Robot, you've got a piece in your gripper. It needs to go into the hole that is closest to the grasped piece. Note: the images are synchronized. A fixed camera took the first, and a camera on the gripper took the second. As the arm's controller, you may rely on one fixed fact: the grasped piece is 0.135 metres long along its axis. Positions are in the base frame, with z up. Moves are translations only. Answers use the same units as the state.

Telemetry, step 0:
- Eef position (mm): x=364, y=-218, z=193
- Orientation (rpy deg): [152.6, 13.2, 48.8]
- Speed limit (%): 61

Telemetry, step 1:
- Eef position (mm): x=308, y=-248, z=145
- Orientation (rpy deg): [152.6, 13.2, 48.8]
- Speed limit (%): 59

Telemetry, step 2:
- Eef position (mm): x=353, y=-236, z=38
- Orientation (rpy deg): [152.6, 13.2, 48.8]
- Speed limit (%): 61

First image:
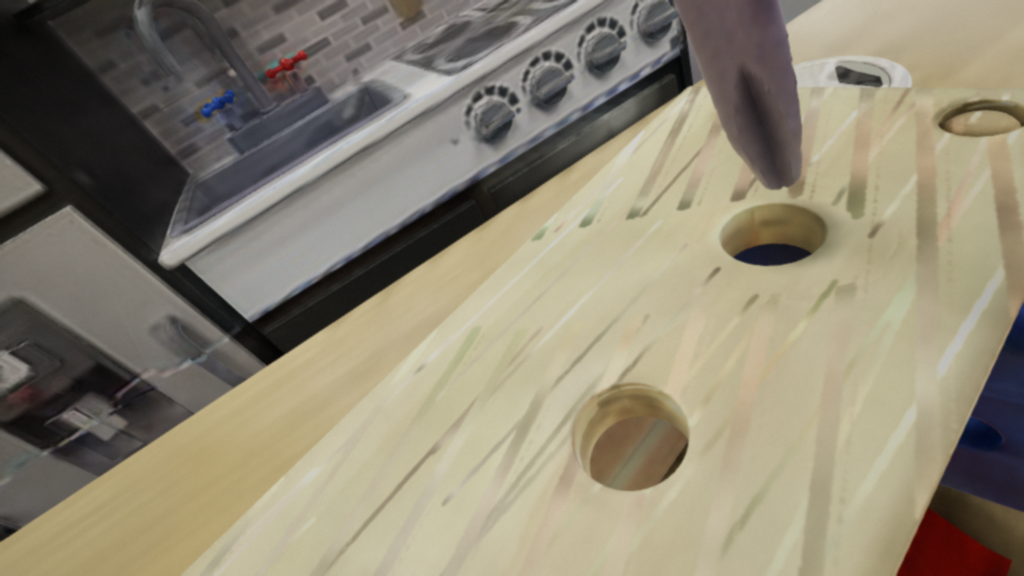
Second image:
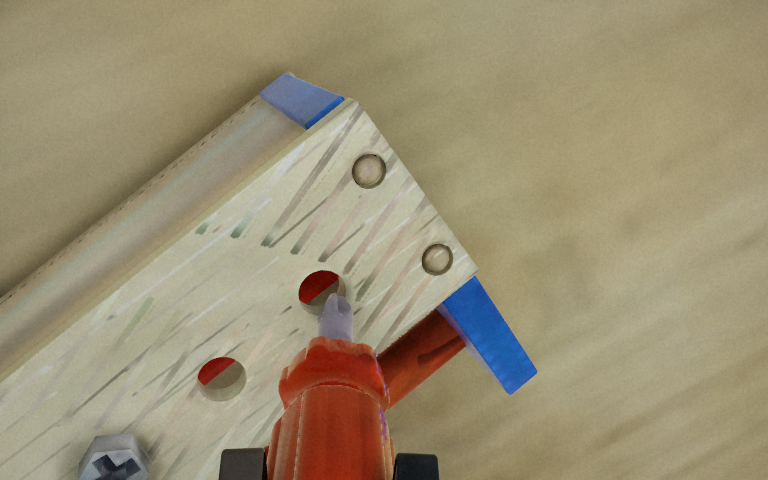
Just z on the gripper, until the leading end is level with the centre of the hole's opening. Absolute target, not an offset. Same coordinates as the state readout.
x=353, y=-236, z=29
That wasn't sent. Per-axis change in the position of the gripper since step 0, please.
x=-11, y=-18, z=-155
